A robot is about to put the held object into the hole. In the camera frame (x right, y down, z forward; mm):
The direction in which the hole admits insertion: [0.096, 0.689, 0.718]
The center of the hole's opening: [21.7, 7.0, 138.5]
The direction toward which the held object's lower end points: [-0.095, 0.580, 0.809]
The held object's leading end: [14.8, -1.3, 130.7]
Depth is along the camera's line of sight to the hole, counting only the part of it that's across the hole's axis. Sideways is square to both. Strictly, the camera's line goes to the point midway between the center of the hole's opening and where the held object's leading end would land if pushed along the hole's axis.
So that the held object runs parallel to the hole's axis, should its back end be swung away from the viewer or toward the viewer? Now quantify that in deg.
7° away
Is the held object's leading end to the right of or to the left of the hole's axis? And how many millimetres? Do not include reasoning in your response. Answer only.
5.8 mm left
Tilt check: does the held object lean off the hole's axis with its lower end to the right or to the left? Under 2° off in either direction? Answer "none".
Left
